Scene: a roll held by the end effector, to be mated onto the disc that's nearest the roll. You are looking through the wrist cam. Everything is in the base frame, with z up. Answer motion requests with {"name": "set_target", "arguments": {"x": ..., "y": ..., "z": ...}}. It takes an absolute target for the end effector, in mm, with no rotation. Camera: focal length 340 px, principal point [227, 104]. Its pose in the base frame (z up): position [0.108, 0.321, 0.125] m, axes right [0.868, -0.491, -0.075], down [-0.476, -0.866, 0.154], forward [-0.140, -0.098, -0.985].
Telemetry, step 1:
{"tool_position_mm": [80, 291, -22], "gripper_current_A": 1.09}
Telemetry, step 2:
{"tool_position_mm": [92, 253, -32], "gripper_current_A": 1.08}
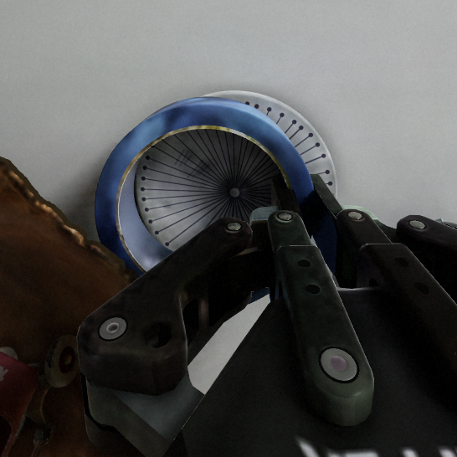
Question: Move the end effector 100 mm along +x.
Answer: {"name": "set_target", "arguments": {"x": 192, "y": 253, "z": -32}}
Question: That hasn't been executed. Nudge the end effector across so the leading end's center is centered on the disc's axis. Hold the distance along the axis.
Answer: {"name": "set_target", "arguments": {"x": 102, "y": 245, "z": -32}}
